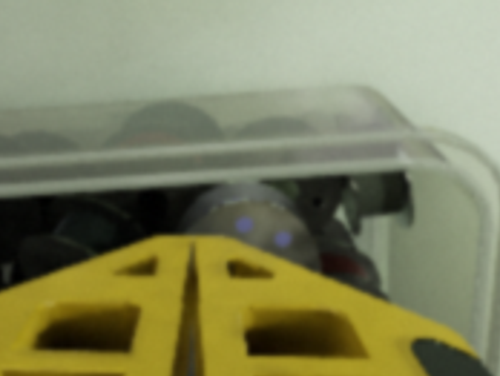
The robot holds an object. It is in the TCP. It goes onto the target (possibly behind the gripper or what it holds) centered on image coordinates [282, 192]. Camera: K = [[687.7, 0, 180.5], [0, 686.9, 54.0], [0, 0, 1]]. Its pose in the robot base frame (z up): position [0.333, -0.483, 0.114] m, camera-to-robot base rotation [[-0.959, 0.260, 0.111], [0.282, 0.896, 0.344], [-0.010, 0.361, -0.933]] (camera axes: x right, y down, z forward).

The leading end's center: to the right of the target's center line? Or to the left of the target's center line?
left

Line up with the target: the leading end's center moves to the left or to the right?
right

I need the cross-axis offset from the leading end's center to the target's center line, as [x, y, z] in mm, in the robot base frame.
[-7.8, 1.3, 0.0]

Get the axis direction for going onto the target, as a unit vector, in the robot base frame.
[0.00, 0.00, -1.00]

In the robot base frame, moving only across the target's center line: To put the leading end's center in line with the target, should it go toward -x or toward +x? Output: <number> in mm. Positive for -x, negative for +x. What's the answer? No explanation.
8

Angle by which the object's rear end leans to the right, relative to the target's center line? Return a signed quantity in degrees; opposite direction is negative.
3

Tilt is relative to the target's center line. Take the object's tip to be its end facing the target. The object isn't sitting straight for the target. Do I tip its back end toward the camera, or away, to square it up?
Away

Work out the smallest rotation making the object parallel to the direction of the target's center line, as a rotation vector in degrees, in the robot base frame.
[-13, 4, 0]
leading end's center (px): (242, 245)
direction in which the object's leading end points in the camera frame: [0.00, -0.14, 0.99]
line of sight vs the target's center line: 33°
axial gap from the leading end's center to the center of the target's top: 14 mm
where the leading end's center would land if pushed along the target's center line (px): (236, 197)
